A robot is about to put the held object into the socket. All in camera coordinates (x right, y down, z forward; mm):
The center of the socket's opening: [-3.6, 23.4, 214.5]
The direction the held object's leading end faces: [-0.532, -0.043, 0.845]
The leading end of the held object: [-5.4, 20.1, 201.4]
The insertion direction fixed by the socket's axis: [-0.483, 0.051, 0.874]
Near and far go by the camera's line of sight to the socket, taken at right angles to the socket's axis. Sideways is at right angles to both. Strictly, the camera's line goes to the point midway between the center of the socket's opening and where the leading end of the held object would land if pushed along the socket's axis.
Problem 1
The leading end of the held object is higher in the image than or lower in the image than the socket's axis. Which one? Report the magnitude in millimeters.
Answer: 2 mm higher
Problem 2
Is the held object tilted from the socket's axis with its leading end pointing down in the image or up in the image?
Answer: Up
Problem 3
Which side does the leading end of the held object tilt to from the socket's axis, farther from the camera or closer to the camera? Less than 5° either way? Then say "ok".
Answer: ok
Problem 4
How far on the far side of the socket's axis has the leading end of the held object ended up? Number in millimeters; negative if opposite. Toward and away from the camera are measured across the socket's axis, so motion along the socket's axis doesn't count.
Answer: -8
